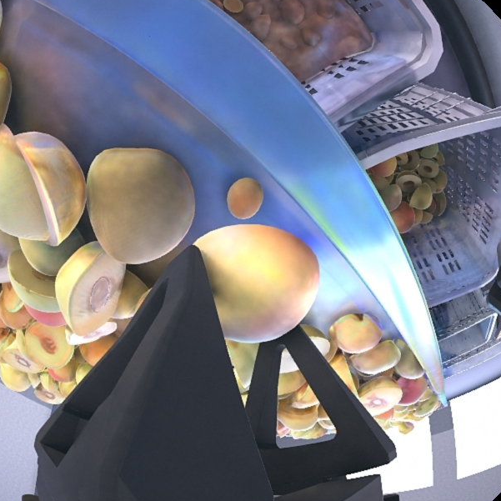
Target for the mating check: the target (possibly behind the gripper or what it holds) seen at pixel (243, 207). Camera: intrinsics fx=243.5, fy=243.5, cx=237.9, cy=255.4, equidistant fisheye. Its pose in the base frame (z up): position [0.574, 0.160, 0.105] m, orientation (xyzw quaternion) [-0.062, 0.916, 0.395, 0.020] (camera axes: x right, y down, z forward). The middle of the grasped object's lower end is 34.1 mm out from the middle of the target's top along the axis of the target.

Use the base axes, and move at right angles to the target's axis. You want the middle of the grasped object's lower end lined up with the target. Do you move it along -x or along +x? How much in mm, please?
+x, 6.1 mm
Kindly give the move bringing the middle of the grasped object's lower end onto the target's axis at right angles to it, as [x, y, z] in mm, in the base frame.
[6.1, -10.0, 0.0]
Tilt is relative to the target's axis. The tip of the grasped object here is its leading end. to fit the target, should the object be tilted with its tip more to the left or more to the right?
right
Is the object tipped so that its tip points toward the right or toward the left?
Its tip points toward the left.
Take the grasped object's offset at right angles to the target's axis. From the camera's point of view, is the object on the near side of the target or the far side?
The far side.
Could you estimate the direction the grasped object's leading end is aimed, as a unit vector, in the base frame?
[0.04, 0.02, -1.00]
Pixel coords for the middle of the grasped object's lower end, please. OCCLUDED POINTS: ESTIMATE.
(250, 278)
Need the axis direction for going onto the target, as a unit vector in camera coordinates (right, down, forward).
[0.08, -0.72, 0.69]
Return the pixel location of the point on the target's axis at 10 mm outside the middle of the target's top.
(242, 220)
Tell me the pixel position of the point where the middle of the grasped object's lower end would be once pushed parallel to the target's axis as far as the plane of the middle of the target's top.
(253, 224)
